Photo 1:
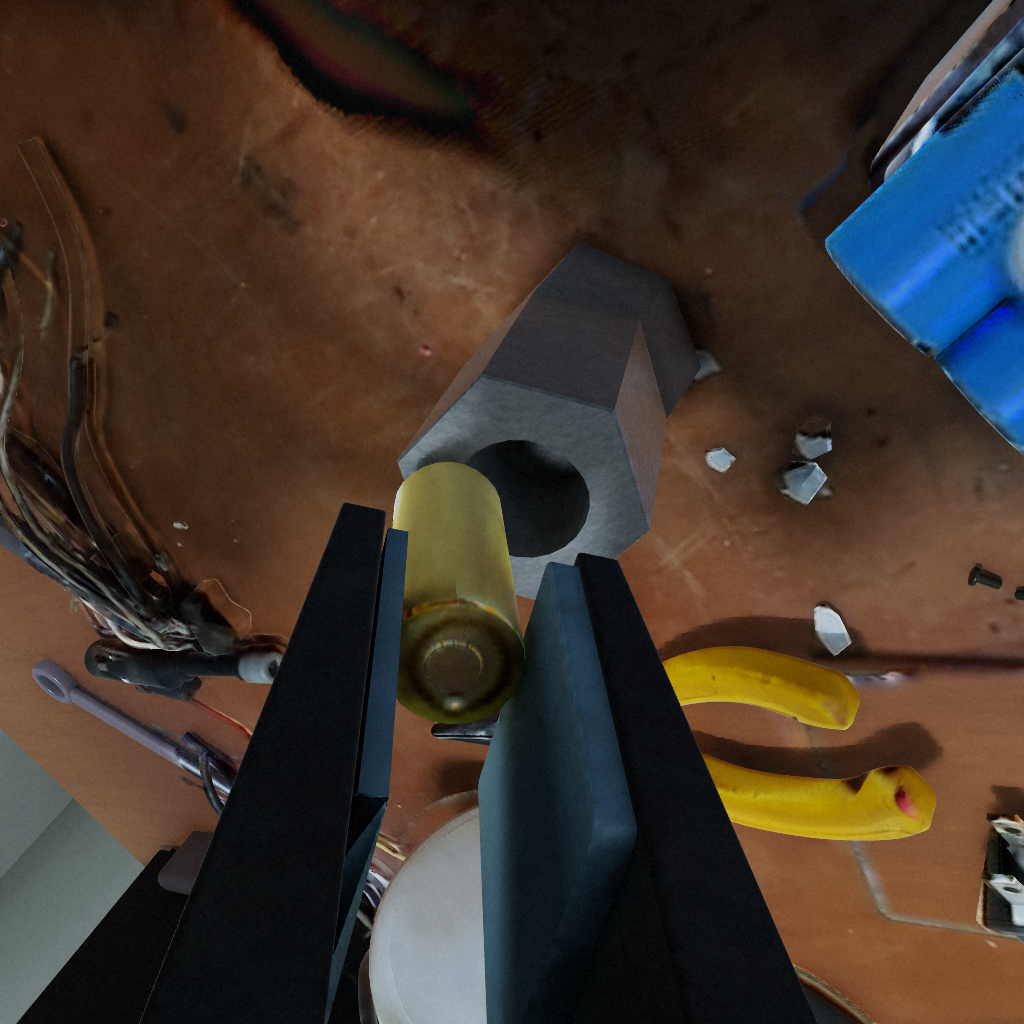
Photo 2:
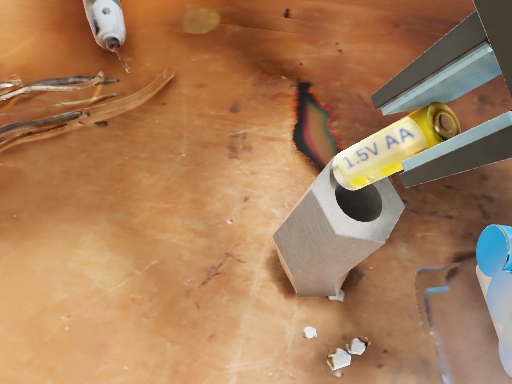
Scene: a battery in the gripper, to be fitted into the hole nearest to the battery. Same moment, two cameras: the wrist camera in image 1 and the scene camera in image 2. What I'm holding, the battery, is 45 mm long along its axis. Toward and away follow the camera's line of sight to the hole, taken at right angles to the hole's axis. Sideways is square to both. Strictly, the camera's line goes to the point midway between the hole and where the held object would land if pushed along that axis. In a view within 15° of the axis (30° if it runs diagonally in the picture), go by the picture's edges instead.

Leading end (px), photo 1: (447, 505)
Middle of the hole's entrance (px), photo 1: (521, 497)
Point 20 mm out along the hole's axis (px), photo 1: (493, 565)
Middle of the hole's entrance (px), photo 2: (359, 197)
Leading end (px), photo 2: (348, 171)
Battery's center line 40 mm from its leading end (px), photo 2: (433, 128)
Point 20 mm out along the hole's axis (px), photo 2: (386, 170)
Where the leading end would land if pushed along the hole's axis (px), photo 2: (342, 177)
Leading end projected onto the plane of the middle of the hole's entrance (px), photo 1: (455, 491)
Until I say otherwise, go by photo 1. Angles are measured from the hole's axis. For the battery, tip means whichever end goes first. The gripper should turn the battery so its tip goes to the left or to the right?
So the tip goes to the right.
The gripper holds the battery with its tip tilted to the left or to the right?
The tip is tilted to the left.
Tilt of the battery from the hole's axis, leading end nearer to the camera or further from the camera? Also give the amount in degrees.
Further, 11 degrees
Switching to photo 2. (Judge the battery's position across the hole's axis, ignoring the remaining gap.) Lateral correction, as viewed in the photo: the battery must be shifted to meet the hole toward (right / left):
Right
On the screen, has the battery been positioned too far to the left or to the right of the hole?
It has been positioned too far to the left.
